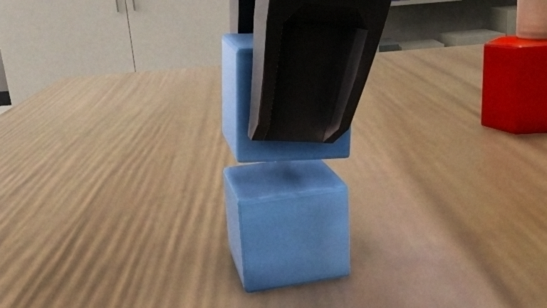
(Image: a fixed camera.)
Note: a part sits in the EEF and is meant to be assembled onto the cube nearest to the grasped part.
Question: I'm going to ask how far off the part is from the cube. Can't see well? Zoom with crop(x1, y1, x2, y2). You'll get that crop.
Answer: crop(170, 38, 440, 308)
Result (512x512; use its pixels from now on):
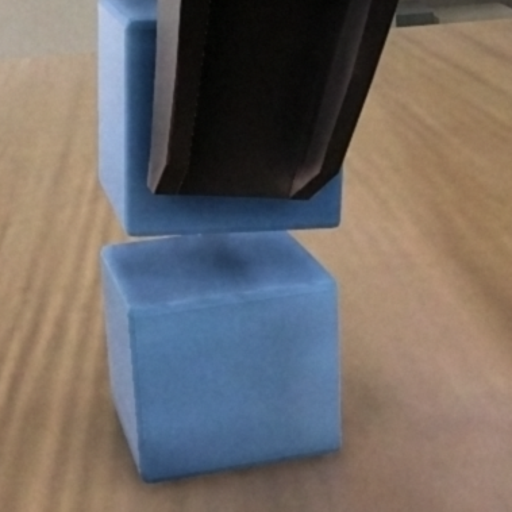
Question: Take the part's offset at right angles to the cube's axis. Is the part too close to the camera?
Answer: Yes.
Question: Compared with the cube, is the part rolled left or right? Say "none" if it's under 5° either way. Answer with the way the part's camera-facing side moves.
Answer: none
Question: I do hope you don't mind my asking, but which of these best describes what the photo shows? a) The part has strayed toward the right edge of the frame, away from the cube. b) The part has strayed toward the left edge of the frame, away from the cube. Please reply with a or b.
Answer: a
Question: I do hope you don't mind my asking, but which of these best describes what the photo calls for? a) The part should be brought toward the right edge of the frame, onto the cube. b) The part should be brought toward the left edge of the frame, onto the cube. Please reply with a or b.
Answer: b
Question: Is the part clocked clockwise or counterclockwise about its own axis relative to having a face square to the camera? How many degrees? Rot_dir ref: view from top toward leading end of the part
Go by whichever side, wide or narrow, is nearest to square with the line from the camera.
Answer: Counterclockwise, 13.1°
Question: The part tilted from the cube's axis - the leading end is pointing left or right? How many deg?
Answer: Left, 5.3°
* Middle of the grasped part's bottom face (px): (211, 202)
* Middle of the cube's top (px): (211, 259)
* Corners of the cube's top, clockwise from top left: (98, 242), (281, 218), (340, 277), (125, 308)
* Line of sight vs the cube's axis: 71.2°
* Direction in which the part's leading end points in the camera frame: [-0.02, 0.96, 0.28]
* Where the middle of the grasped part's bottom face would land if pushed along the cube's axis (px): (216, 263)
